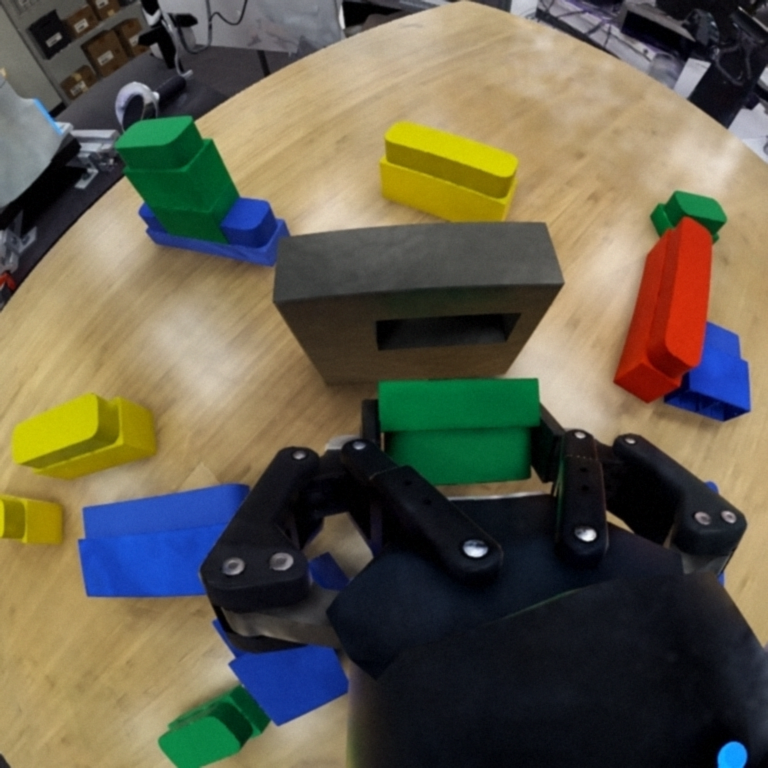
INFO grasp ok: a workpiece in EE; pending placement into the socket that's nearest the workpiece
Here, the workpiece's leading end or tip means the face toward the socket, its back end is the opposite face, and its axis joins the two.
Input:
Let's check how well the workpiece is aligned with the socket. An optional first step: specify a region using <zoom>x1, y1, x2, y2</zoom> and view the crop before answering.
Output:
<zoom>320, 240, 590, 510</zoom>
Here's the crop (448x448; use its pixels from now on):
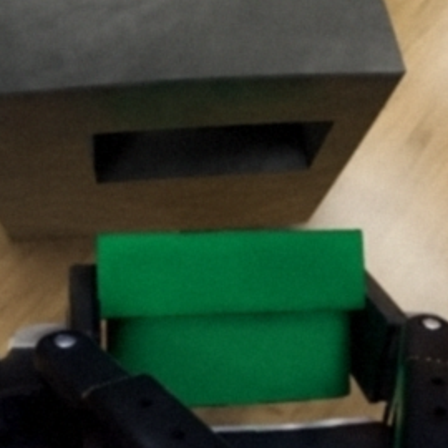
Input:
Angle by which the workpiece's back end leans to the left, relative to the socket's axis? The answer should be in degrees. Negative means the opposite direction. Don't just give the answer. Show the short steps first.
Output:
Leading end at [223, 240]
30 mm back along its center line: [227, 360]
If it were straight, that would be at [235, 359]
The difference has a component of 8.5 px to the left
At about 4.1 px/mm, that's 8.5 / 4.1 = 2.1 mm
Its back end leans asin(2.1 / 30) = 4° that way, so its leading end points to the right
Final answer: 4
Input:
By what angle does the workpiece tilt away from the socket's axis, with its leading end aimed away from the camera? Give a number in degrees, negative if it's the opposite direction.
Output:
-10
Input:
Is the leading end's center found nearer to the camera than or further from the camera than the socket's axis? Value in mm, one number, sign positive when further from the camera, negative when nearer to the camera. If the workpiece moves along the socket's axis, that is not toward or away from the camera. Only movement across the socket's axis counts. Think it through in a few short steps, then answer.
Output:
Leading end at [223, 240], socket at [208, 153]
Gap along the axis ≈ 26.5 mm
Pushed straight in, it lands at [211, 144]
Its miss has a component of 8.2 px nearer to the camera
Scale that way ≈ 1.59 px/mm
Offset = 8.2 / 1.59 = 5.2 mm
Final answer: -5.2
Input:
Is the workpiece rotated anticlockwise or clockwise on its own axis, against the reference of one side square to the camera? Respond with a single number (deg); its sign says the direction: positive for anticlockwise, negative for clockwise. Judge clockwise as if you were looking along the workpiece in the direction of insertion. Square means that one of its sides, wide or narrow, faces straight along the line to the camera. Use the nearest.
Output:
-10
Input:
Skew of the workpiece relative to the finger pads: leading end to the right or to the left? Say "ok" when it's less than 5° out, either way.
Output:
ok
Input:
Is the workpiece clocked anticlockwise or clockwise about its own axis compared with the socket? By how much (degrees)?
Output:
3° clockwise
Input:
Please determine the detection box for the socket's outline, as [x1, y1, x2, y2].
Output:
[86, 120, 335, 183]
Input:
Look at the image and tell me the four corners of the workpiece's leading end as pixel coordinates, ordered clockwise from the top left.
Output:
[96, 233], [363, 228], [322, 245], [98, 250]
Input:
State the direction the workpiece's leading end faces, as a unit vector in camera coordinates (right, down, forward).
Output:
[-0.02, -0.99, 0.13]
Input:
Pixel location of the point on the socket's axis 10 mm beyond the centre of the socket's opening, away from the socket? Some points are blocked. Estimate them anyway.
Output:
[212, 187]
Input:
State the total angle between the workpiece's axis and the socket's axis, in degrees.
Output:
11
